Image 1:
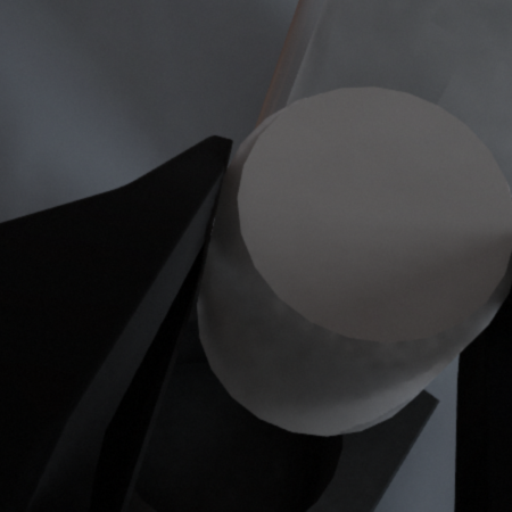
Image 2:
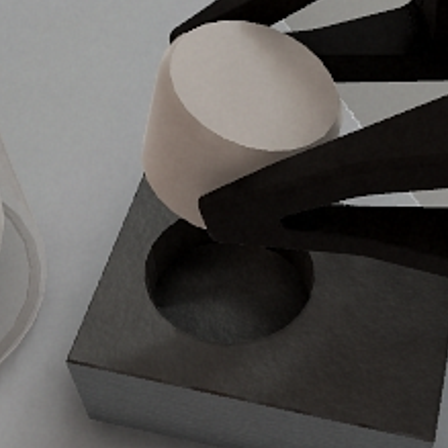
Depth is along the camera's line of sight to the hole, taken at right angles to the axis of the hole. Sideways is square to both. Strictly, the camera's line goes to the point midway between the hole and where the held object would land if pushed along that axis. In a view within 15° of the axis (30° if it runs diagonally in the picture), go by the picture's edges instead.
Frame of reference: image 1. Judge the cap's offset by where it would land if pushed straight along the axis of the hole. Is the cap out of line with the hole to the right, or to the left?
right

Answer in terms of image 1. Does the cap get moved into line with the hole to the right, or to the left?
left

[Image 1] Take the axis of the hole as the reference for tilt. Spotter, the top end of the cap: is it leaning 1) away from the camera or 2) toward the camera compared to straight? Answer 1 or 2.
2
